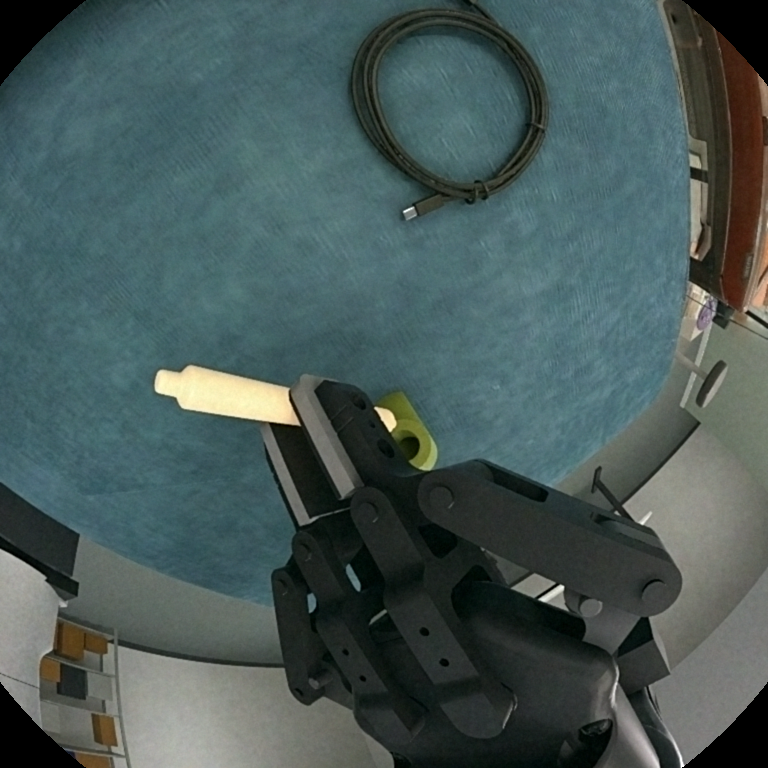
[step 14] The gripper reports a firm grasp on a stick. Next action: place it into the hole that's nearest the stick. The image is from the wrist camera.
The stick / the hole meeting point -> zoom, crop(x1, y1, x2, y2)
crop(340, 380, 460, 500)
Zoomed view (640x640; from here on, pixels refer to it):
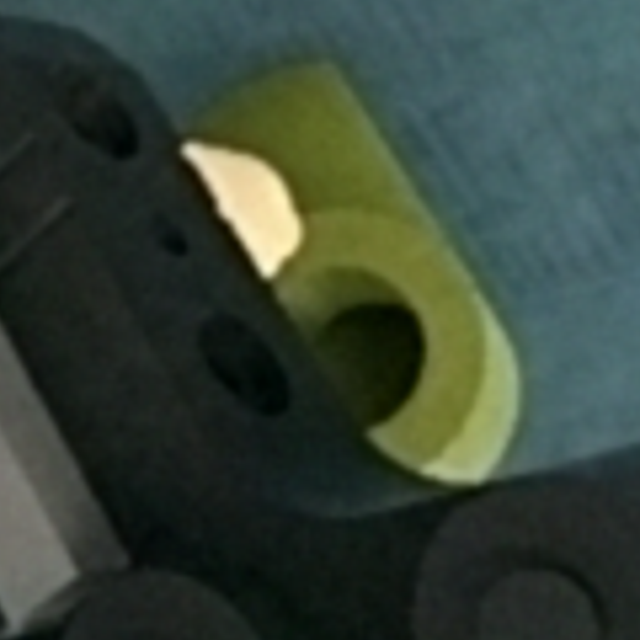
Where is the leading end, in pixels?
[282, 232]
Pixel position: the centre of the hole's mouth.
[340, 350]
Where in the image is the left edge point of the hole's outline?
[256, 353]
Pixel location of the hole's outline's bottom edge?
[341, 436]
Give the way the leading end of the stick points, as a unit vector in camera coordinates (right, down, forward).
[0.58, 0.18, 0.79]
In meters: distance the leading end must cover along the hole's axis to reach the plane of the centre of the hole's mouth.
Hard to tell when looking along the axis: probably 0.0130 to 0.0300 m. A look from the side would help.
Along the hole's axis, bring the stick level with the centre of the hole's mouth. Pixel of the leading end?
[319, 267]
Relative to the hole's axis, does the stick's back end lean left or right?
left
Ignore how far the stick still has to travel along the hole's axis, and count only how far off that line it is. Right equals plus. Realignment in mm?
1.8 mm
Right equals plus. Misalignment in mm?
-1.8 mm
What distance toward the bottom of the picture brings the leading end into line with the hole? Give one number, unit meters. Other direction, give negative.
0.0077
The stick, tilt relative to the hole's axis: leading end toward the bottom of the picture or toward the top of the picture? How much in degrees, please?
Hard to tell from this view: somewhere between 14 degrees up and 14 degrees down. I'd look again from closer, or from another side.
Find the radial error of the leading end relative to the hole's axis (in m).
0.0080
